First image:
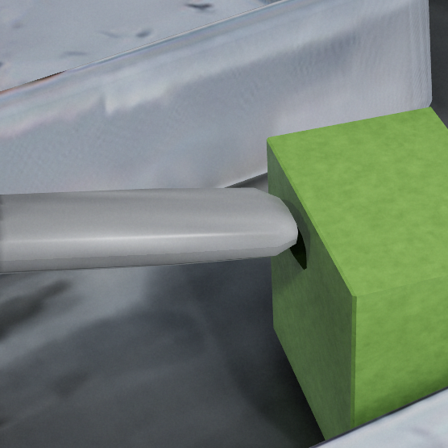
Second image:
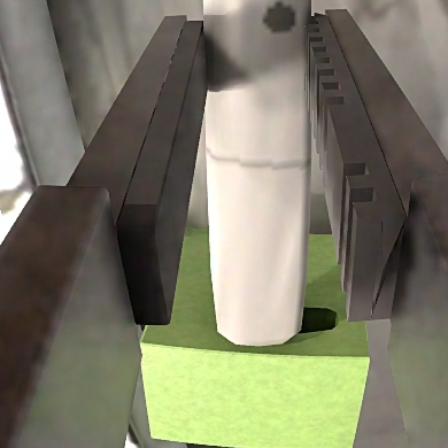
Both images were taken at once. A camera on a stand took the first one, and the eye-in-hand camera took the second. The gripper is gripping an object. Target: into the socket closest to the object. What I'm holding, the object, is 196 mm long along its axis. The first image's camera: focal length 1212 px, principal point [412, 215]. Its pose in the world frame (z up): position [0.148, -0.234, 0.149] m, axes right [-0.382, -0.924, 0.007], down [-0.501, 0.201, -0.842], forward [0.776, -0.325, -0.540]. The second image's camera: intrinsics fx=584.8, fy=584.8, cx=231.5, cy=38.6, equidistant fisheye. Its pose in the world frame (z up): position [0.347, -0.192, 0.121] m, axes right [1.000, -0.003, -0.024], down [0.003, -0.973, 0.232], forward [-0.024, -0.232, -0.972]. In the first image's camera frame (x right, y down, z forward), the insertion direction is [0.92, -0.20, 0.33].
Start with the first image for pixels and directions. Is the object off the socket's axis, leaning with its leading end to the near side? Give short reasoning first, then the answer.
If it were straight, the object would be seen about 77° from end-on
It's seen about 70° from end-on
Its back end leans 77 - 70 = 7° to the near side, so its leading end points to the far side
Answer: no
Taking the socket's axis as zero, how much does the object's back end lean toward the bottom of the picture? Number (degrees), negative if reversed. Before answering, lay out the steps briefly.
Leading end at [290, 220]
50 mm back along its center line: [39, 230]
If it were straight, that would be at [42, 273]
The difference has a component of 41.2 px toward the top of the picture
At about 5.27 px/mm, that's 41.2 / 5.27 = 7.8 mm
Its back end leans asin(7.8 / 50) = 9° that way, so its leading end points toward the bottom of the picture
Answer: -9
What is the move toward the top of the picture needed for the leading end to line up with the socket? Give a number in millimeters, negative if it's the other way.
-2.8
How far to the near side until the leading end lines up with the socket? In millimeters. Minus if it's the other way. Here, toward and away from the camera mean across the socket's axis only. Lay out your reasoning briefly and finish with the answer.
The first image: leading end at [290, 220], socket at [291, 233]
The second image: leading end at [259, 338], socket at [298, 319]
Let g be the gap along the axis, d the offset away from the first image's camera, and s the offset downward in the first image
s ≈ -2.8 mm
In the first image it looks -0.4 mm out along the axis: 0.97 g + 0.23 d = -0.4
In the second image it looks -9.1 mm across the axis (right is positive): 0.76 d - 0.66 s = -9.1
Solving: g = 3.0 mm, d = -14.4 mm
Answer: -14.4
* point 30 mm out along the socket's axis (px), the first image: [154, 263]
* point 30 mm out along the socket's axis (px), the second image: [305, 223]
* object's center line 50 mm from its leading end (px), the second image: [260, 181]
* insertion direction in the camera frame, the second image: [0.00, 0.97, 0.23]
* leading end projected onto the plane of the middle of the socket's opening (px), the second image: [258, 347]
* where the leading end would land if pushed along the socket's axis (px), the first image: [304, 217]
